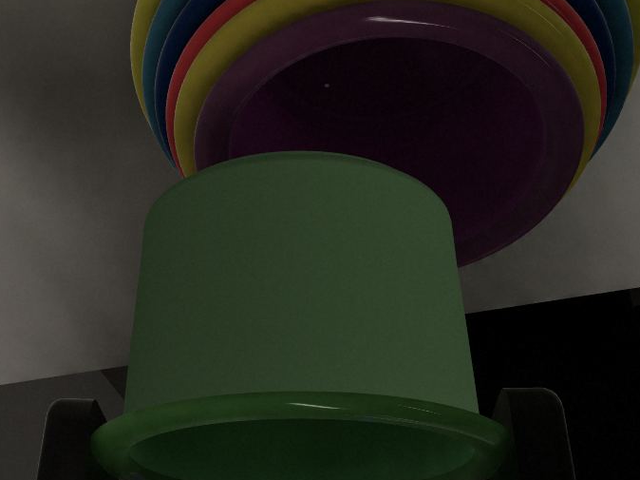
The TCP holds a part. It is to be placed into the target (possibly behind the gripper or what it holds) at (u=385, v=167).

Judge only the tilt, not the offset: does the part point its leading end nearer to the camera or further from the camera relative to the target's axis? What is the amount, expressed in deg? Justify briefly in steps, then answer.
Leading end at (296, 218)
30 mm back along its center line: (299, 418)
If it were straight, that would be at (294, 395)
The difference has a component of 29.2 px further from the camera
At about 3.96 px/mm, that's 29.2 / 3.96 = 7.4 mm
Its back end leans asin(7.4 / 30) = 14° that way, so its leading end points nearer to the camera
Answer: nearer, 14°
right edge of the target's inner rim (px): (551, 161)
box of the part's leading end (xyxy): [152, 143, 442, 276]
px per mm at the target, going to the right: 6.6
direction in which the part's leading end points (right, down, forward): [0.02, -0.89, 0.46]
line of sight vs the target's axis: 46°
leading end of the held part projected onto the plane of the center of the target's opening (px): (296, 170)
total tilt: 14°
